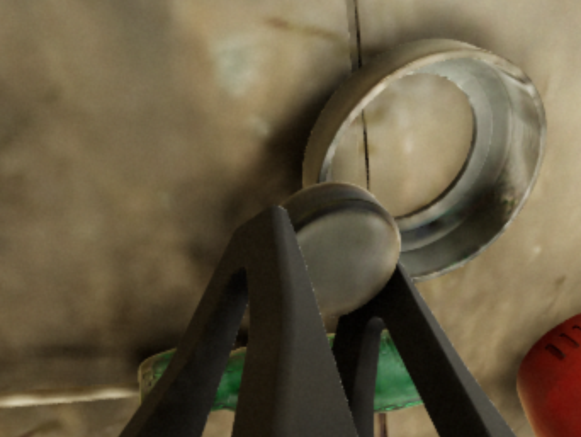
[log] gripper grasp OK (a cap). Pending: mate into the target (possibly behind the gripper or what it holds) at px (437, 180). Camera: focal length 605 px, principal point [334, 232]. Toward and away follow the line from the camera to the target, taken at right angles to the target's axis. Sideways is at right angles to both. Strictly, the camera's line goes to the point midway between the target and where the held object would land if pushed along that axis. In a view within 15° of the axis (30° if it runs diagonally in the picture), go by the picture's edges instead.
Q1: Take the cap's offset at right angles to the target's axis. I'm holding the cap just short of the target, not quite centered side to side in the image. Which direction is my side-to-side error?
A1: Leftward.
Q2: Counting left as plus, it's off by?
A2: 30 mm
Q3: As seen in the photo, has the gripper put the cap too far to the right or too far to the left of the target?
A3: It has put it too far to the left.
